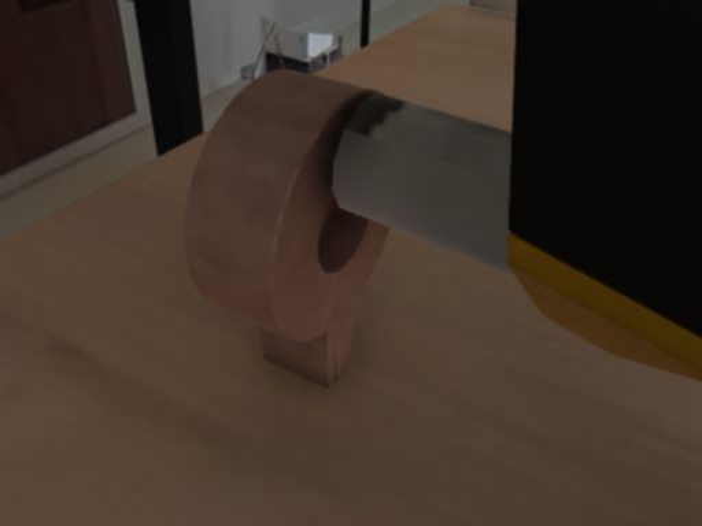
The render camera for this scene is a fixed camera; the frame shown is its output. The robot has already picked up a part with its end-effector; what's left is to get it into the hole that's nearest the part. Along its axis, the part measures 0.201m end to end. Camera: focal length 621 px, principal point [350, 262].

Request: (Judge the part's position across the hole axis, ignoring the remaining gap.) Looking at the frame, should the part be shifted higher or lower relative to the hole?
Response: Lower
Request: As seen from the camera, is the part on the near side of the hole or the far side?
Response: near
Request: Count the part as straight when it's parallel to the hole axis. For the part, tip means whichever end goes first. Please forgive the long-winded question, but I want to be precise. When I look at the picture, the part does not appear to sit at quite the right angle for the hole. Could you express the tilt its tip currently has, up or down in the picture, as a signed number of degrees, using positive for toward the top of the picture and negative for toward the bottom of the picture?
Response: +3°
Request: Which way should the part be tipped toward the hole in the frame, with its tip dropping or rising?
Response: dropping
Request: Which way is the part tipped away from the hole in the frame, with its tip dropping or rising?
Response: rising
